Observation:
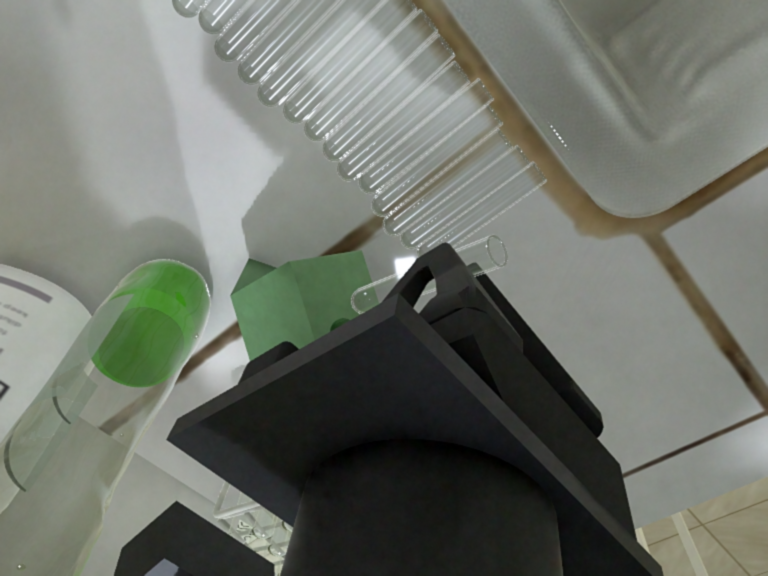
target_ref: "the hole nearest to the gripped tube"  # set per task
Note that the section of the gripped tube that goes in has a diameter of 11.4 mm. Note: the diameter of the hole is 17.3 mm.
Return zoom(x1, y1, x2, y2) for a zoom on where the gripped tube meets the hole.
zoom(260, 260, 410, 410)
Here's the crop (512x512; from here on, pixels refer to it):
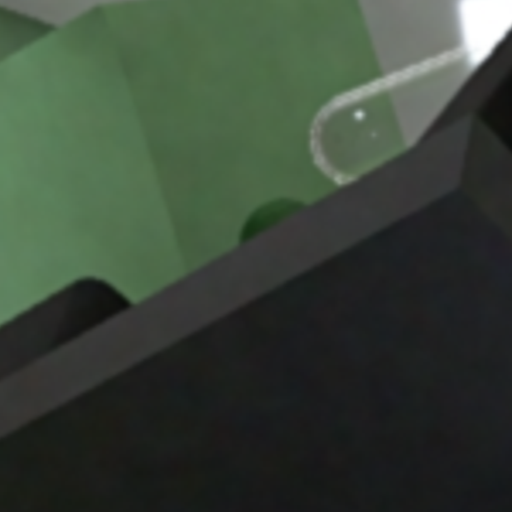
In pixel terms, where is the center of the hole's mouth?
(293, 265)
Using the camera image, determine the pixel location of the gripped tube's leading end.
(326, 151)
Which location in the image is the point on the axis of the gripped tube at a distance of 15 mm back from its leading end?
(410, 119)
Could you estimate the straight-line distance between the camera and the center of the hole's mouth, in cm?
24.5 cm
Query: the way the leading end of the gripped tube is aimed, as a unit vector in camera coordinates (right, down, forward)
[-0.69, 0.27, 0.67]
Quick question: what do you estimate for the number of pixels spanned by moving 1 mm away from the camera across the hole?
6.1
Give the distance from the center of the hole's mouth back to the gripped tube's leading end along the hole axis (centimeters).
1.0 cm
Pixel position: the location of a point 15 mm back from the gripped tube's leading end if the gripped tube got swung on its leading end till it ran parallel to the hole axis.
(405, 117)
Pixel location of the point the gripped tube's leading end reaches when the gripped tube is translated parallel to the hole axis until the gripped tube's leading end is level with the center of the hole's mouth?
(275, 172)
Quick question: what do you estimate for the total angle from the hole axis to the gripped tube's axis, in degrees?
3 degrees
